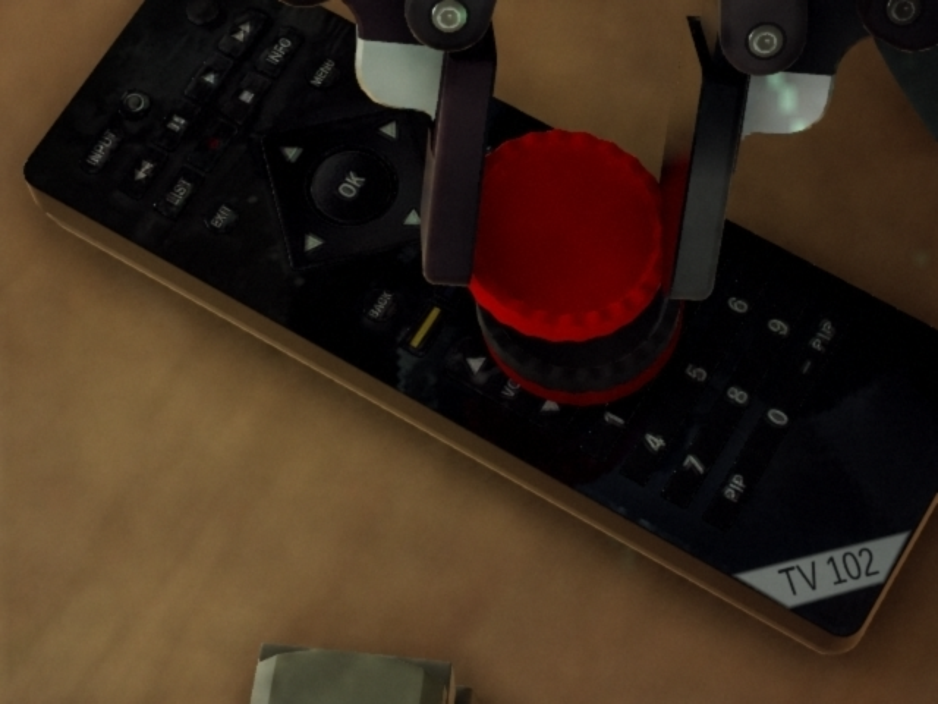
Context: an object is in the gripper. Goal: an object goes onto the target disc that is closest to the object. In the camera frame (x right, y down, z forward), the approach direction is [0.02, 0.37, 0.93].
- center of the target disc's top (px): [578, 283]
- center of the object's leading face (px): [560, 243]
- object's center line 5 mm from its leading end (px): [564, 229]
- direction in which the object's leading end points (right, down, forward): [-0.10, 0.38, 0.92]
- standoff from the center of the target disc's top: 17.5 mm
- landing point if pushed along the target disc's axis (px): [558, 289]

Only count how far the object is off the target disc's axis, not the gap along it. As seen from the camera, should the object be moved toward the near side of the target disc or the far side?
far

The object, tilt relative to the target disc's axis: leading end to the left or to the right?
left

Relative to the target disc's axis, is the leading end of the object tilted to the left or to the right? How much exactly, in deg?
left, 7°

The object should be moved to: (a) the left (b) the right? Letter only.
b

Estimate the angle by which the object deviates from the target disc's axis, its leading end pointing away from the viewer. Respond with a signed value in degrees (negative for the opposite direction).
-1
